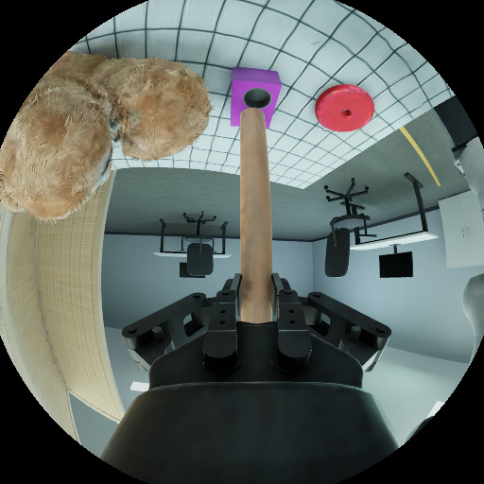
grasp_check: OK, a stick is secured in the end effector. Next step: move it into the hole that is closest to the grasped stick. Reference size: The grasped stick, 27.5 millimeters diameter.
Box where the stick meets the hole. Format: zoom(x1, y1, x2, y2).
zoom(180, 90, 300, 210)
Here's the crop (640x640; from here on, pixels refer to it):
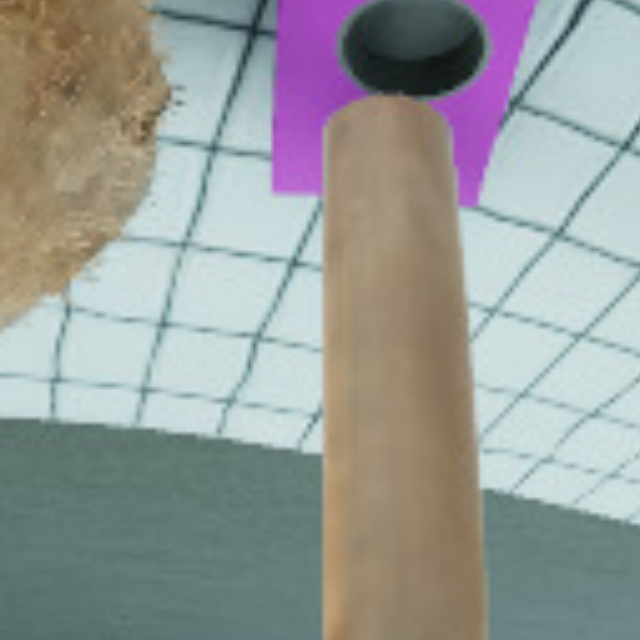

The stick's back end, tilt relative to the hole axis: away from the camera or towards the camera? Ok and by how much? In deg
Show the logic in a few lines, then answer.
If it were straight, the stick would be seen about 41° from end-on
It's seen about 45° from end-on
Its back end leans 45 - 41 = 4° away from the camera, so its leading end points towards the camera
=> 4° away

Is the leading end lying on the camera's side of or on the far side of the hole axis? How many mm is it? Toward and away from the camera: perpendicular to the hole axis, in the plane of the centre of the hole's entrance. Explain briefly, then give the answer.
Leading end at (387, 135), hole at (413, 48)
Gap along the axis ≈ 23.6 mm
Pushed straight in, it lands at (383, 73)
Its miss has a component of 23.7 px away from the camera
Scale that way ≈ 3.24 px/mm
Offset = 23.7 / 3.24 = 7.3 mm
=> 7.3 mm to the far side

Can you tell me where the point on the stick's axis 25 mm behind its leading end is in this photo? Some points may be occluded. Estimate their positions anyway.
(391, 218)

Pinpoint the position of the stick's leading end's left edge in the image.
(322, 139)

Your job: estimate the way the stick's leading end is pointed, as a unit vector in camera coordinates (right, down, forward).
[-0.01, -1.00, 0.08]

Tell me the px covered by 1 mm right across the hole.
4.5
